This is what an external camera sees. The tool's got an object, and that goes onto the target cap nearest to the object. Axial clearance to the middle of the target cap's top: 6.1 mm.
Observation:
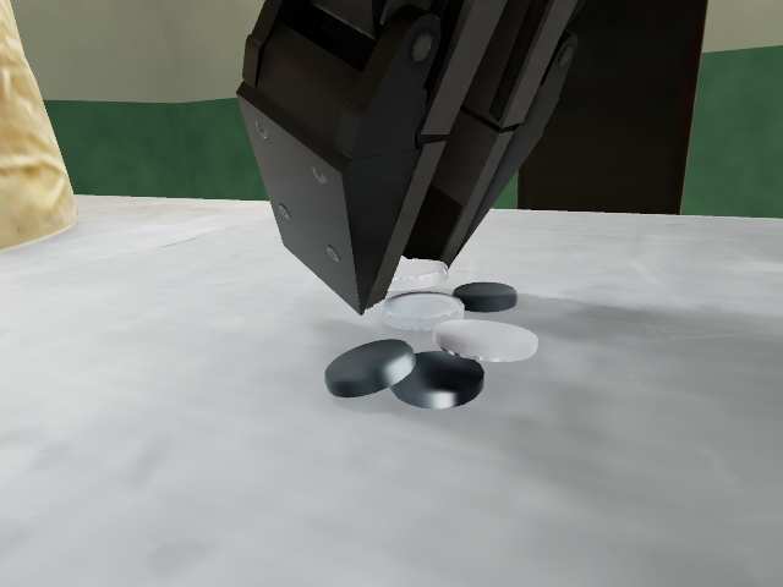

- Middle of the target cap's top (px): (421, 303)
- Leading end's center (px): (405, 279)
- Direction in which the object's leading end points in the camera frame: [0.09, 0.96, 0.27]
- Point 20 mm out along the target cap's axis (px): (419, 216)
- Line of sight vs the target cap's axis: 70 degrees
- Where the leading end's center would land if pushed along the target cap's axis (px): (406, 304)
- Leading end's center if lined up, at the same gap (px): (420, 278)
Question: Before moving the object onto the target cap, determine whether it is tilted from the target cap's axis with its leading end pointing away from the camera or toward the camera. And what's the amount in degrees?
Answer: Toward, 3 degrees
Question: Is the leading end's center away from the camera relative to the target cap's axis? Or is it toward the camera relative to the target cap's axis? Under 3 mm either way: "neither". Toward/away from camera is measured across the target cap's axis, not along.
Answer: neither
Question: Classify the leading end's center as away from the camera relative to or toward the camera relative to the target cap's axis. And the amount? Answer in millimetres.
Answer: Toward, 0.6 mm
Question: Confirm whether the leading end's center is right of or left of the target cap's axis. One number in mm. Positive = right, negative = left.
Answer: -3.5
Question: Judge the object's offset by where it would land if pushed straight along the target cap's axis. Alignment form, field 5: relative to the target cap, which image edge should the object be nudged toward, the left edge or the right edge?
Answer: Right edge
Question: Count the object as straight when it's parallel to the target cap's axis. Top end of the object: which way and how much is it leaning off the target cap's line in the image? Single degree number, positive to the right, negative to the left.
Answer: -2°
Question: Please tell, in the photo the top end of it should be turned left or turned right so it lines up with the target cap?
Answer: right
